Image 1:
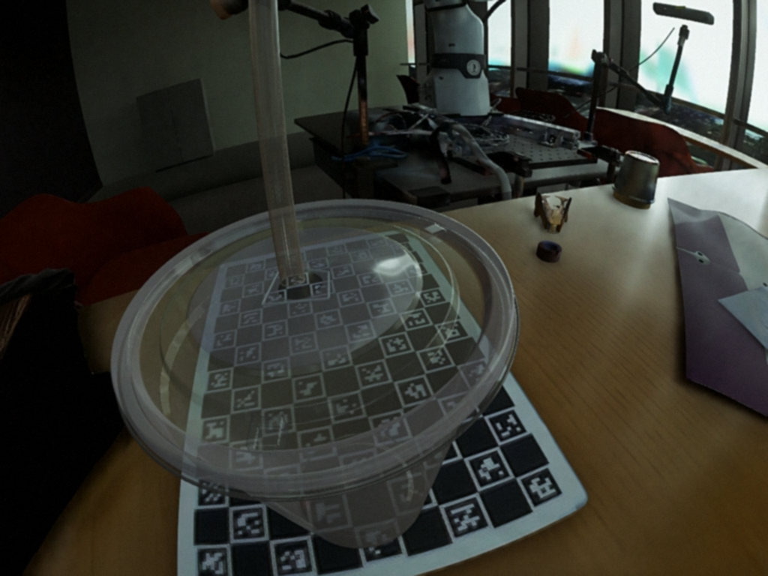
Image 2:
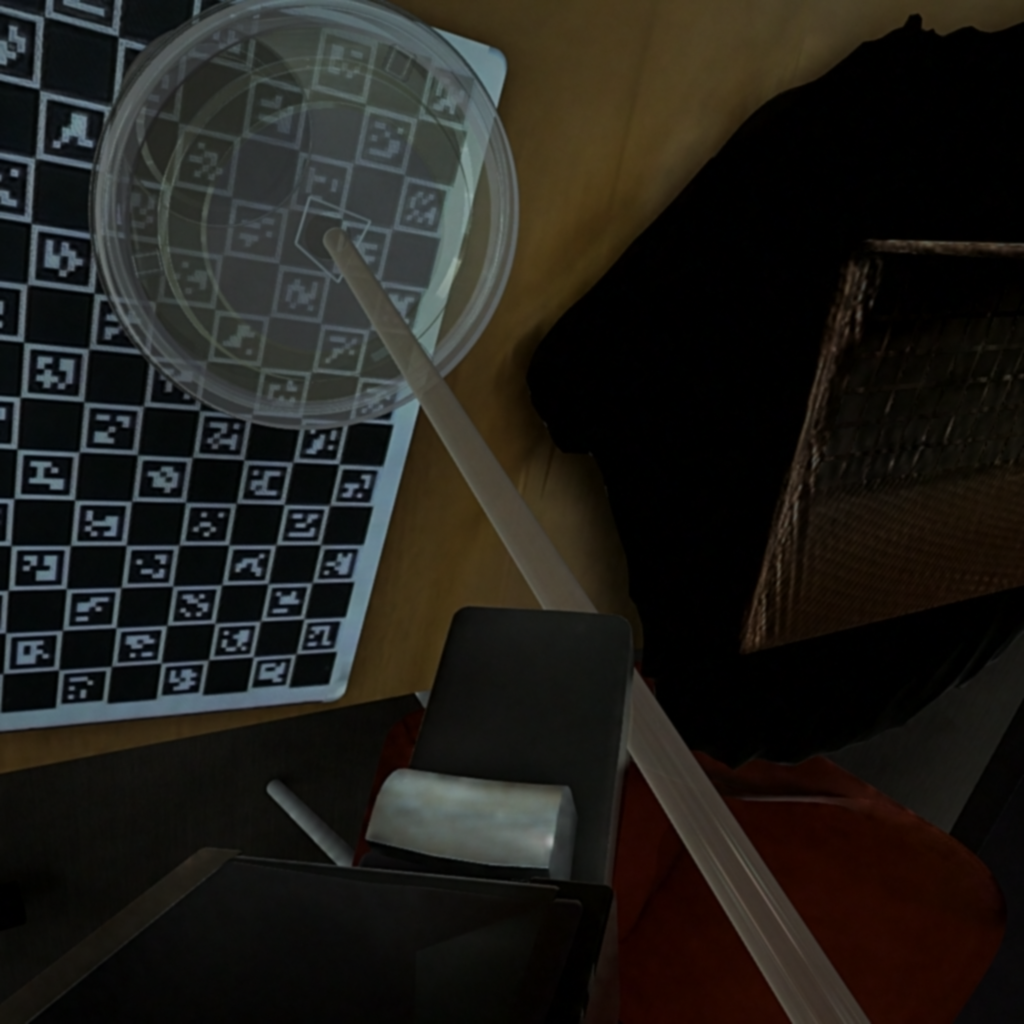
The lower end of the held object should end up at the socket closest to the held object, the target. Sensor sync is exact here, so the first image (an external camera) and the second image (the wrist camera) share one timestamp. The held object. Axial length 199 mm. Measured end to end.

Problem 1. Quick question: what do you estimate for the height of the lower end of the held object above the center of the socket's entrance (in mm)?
0.7 mm

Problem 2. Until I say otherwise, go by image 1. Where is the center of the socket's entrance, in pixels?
(293, 283)

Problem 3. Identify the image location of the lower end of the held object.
(292, 281)

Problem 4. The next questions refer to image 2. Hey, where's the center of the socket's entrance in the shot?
(335, 239)

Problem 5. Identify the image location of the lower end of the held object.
(336, 239)

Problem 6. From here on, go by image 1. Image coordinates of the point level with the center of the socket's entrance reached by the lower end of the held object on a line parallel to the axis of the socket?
(293, 283)

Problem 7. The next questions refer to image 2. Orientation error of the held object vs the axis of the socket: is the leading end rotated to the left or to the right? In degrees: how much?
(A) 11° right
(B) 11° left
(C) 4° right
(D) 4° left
C

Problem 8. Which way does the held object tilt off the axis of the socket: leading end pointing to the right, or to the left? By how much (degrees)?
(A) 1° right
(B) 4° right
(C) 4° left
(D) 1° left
B

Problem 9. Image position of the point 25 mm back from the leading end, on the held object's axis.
(363, 283)

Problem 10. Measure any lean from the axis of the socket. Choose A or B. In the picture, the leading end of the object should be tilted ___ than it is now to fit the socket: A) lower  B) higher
A

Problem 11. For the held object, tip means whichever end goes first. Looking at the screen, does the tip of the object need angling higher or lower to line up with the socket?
Lower

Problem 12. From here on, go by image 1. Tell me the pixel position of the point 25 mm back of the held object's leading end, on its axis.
(277, 177)

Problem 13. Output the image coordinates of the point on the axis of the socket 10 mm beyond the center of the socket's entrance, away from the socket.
(285, 246)

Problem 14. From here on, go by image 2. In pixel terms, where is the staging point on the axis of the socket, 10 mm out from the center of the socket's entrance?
(348, 251)

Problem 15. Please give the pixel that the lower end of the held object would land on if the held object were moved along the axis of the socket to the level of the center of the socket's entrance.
(335, 239)

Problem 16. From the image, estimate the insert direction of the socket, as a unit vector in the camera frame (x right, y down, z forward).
[-0.44, -0.50, 0.75]
